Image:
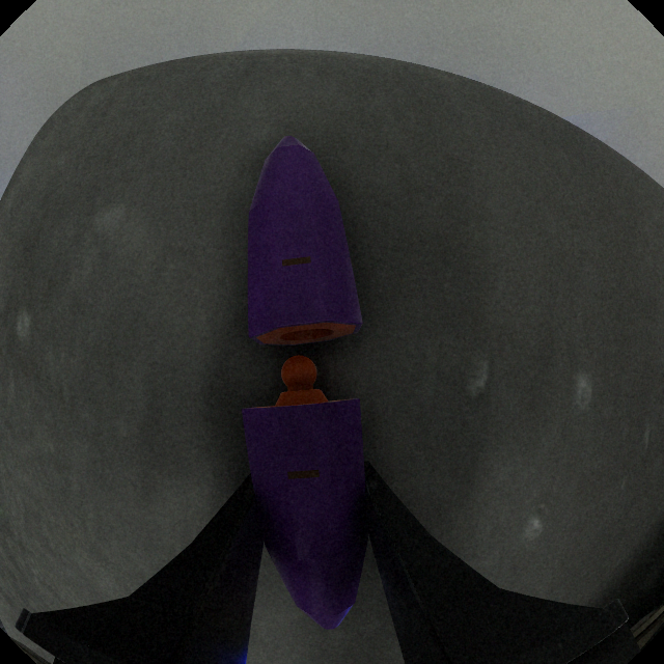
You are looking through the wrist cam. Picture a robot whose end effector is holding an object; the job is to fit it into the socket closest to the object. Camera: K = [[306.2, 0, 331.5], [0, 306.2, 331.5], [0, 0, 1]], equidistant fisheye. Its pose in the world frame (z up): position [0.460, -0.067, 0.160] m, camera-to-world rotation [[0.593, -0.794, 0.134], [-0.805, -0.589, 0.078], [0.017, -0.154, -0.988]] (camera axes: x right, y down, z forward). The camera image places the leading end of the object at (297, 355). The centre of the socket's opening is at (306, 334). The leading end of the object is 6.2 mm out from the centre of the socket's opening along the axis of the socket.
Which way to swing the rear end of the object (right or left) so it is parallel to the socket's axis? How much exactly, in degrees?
1 degree right

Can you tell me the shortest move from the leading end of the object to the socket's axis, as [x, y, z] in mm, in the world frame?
[2.5, -2.6, -0.4]

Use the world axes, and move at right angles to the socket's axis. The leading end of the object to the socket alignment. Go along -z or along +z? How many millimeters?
0.4 mm -z

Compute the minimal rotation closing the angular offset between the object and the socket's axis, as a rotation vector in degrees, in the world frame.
[2, -2, 1]

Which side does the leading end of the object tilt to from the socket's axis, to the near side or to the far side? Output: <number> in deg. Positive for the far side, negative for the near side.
2

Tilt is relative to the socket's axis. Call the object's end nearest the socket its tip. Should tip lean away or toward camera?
toward

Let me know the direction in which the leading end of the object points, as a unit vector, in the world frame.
[0.74, 0.67, -0.06]

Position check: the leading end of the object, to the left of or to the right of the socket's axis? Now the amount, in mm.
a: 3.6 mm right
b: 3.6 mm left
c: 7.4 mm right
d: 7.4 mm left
b

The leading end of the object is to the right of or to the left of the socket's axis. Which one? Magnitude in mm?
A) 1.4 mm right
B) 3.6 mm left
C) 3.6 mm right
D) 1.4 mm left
B

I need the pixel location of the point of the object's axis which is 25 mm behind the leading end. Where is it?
(305, 436)

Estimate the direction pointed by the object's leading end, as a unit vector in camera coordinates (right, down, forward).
[-0.10, -0.97, 0.21]

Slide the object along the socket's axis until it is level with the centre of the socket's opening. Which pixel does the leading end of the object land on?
(295, 335)

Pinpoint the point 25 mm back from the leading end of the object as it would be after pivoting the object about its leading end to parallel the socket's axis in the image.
(307, 435)
